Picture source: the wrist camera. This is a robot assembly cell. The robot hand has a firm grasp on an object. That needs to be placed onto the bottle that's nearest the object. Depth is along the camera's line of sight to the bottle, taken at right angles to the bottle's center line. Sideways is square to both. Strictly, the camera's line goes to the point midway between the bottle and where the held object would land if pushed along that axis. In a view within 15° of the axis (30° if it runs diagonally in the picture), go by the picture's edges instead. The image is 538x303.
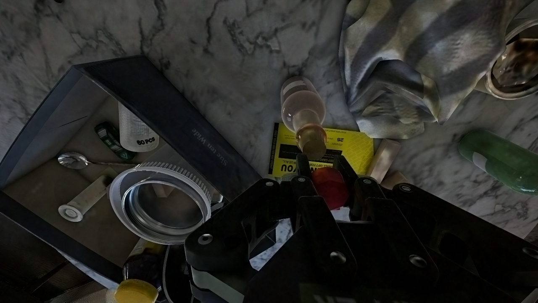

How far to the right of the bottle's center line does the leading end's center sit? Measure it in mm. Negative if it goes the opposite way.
0.6

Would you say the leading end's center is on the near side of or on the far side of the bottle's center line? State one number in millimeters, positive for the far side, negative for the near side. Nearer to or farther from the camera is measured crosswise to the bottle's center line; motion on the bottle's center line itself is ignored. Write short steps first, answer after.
Leading end at [325, 181], bottle at [314, 150]
Gap along the axis ≈ 29.1 mm
Pushed straight on, it lands at [318, 159]
Its miss has a component of 9.7 px to the far side
Scale that way ≈ 1.11 px/mm
Offset = 9.7 / 1.11 = 8.7 mm
Answer: 8.7

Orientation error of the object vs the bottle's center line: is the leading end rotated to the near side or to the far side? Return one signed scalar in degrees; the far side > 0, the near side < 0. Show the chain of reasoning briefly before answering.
Leading end at [325, 181]
10 mm back along its center line: [328, 191]
If it were straight, that would be at [327, 191]
The difference has a component of 0.1 px to the near side
At about 1.25 px/mm, that's 0.1 / 1.25 = 0.1 mm
Its rear end leans asin(0.1 / 10) = 1° that way, so its leading end points to the far side
Answer: 1

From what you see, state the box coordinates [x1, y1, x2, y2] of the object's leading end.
[307, 167, 342, 195]

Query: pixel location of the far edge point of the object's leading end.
[329, 195]

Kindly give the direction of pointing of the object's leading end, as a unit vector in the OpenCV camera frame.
[0.04, -0.48, 0.88]

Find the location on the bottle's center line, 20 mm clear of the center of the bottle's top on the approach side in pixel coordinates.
[318, 164]

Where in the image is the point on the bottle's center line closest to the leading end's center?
[320, 171]
